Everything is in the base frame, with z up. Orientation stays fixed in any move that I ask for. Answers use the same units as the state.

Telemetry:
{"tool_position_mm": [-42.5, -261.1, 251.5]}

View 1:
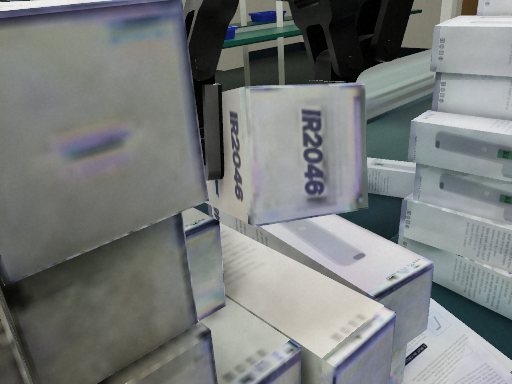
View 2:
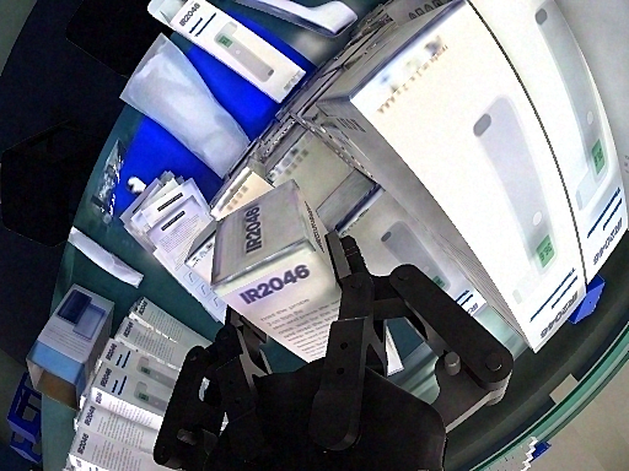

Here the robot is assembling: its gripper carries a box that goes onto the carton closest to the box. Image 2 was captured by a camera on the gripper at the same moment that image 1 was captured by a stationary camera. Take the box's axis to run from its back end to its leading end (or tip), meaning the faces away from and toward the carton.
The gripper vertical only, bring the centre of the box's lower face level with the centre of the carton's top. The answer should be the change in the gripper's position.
[0.0, 0.0, -45.2]

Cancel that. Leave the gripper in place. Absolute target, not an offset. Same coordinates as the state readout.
[-42.5, -261.1, 251.5]
